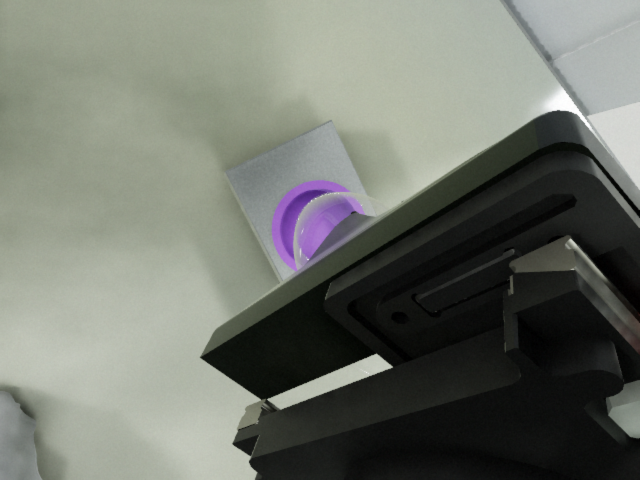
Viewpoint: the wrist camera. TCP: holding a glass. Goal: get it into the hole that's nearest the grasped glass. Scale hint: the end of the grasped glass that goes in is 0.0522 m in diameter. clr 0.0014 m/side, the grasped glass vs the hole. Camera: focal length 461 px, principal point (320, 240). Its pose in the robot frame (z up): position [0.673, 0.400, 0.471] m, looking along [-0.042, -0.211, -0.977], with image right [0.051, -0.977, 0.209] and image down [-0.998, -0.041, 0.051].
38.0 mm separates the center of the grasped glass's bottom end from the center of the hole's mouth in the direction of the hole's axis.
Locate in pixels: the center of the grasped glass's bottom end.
(333, 230)

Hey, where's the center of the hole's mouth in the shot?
(320, 229)

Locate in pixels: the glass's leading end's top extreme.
(335, 191)

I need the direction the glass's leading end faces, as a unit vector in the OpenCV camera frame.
[-0.18, -0.25, 0.95]

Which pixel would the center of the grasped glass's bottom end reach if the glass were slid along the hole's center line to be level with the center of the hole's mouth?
(320, 229)

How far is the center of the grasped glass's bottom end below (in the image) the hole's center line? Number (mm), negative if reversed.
0

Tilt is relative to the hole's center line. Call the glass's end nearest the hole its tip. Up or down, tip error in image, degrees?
Up 12°

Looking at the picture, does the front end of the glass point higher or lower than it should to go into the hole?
higher

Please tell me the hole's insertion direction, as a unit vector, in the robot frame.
[0.00, 0.00, -1.00]

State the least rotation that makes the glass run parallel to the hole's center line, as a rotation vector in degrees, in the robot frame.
[1, 12, 0]

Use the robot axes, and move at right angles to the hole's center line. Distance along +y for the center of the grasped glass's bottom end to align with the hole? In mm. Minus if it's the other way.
0
